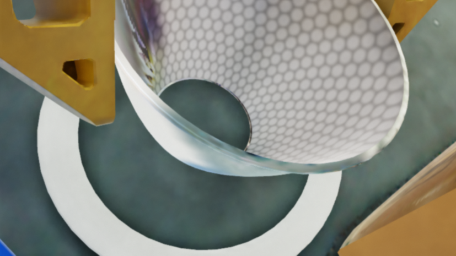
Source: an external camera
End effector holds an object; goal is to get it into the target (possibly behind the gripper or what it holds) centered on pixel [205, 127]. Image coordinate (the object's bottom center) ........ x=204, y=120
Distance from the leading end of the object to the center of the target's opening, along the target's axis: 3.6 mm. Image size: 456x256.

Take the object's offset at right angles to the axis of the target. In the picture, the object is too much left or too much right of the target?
Too much left

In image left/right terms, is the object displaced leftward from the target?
Yes

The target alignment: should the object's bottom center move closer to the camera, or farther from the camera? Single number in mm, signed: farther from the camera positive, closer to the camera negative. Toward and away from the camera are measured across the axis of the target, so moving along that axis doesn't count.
-0.1

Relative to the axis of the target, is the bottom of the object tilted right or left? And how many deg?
left, 6°

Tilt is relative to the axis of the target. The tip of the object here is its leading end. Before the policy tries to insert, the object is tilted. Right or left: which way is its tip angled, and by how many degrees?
Left, 6 degrees

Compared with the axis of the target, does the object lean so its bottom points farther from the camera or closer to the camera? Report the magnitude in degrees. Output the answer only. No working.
closer, 8°

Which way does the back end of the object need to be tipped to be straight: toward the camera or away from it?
The back end needs to be tipped toward the camera.

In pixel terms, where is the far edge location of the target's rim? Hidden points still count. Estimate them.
x=243, y=40

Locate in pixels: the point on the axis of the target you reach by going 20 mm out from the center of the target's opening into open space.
x=220, y=94

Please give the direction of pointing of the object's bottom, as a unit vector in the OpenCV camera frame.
[-0.44, 0.54, 0.71]

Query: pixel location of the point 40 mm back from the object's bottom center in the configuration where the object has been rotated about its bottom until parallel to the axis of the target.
x=239, y=40

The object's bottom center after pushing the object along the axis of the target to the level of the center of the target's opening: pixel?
x=201, y=125
